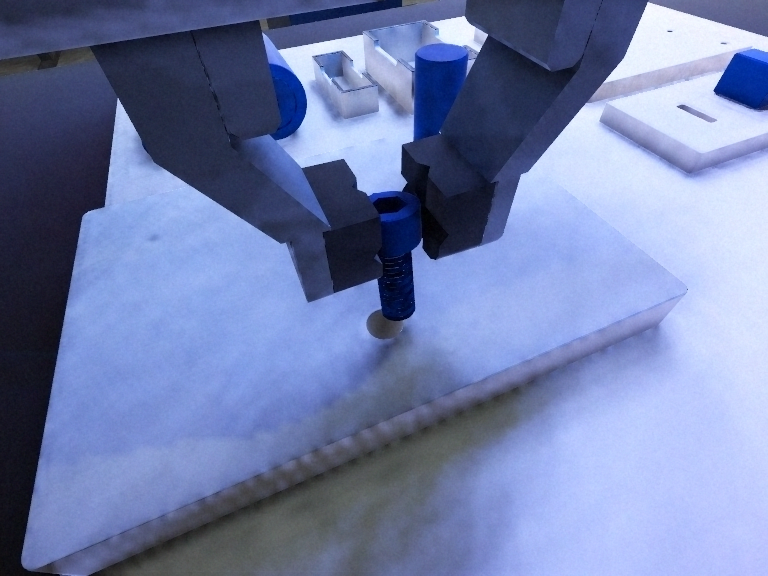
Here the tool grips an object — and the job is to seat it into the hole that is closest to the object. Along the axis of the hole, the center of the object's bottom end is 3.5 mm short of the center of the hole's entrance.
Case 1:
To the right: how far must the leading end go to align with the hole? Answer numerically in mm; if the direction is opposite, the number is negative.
-3
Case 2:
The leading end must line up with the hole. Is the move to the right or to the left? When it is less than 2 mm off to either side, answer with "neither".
Left
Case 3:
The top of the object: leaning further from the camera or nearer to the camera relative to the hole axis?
Further
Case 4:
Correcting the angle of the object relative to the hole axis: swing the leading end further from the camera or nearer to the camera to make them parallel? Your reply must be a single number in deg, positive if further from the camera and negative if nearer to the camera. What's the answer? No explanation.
10
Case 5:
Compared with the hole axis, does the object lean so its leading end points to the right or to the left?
Right
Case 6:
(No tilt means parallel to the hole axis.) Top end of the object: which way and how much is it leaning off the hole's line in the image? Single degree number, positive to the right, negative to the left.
-3°
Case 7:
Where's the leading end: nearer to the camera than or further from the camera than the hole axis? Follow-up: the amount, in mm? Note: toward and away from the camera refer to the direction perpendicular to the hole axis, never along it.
Further, 1 mm
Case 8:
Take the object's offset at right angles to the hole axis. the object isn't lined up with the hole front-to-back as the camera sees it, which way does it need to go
forward, toward the camera
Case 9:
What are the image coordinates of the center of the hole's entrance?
[384, 323]
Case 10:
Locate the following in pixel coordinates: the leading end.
[398, 310]
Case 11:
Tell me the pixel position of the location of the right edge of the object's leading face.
[415, 309]
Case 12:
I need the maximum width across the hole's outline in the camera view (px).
36 px
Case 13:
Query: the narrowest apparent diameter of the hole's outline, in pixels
30 px
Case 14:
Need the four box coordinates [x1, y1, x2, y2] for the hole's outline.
[366, 308, 403, 338]
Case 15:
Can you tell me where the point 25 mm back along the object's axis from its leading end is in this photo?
[389, 218]
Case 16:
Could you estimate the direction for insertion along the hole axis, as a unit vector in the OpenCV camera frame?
[0.04, 0.65, 0.76]
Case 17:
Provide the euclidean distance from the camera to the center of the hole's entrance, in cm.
9.3 cm
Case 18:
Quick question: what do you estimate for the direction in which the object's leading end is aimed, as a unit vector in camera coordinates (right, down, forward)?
[0.10, 0.76, 0.64]
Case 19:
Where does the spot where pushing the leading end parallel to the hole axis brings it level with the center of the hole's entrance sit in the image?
[398, 319]
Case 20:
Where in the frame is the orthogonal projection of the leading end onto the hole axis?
[384, 314]
